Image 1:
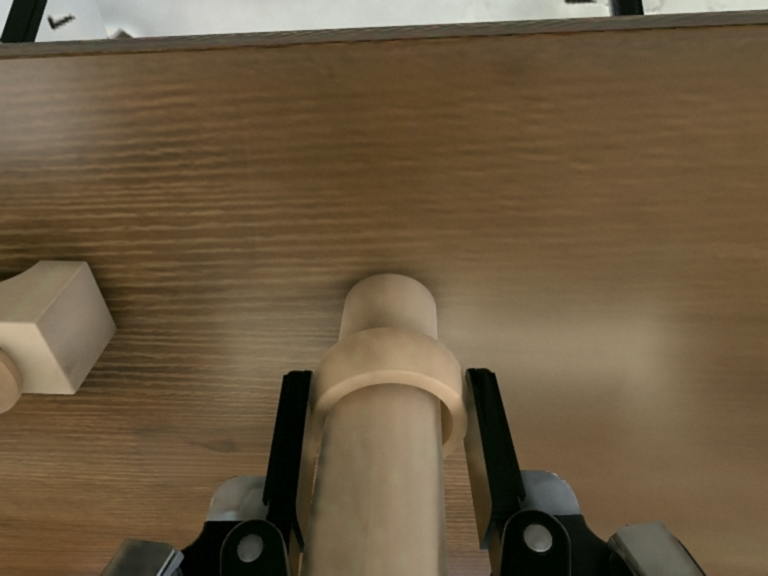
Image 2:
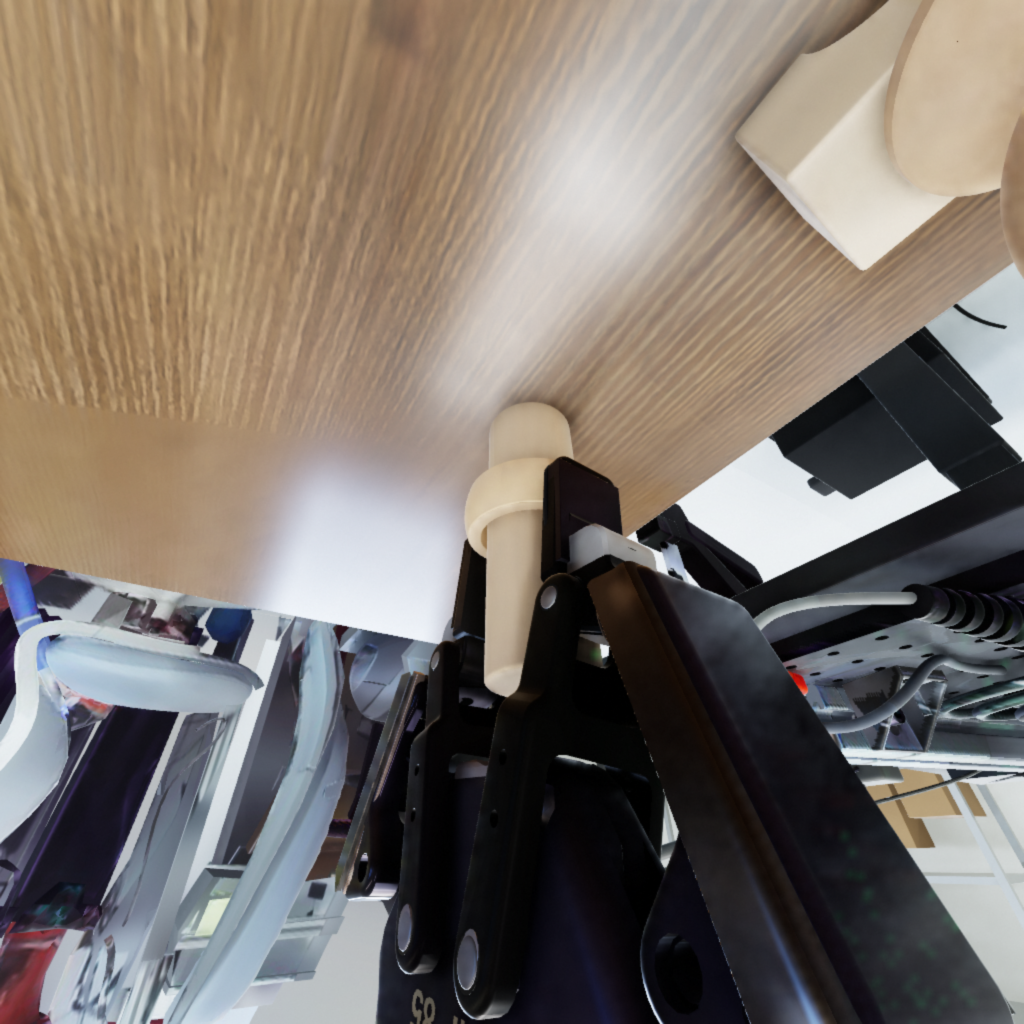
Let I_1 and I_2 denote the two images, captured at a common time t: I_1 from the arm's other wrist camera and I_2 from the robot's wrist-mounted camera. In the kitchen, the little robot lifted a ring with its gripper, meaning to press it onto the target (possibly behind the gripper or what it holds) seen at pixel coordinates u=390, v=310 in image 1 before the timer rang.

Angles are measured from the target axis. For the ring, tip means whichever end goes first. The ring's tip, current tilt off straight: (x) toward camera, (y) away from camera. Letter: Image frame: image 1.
y
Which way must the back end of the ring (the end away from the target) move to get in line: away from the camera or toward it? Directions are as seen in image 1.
Away from the camera
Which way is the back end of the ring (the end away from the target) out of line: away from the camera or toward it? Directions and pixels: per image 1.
Toward it
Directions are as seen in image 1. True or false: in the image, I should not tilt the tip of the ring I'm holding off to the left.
True
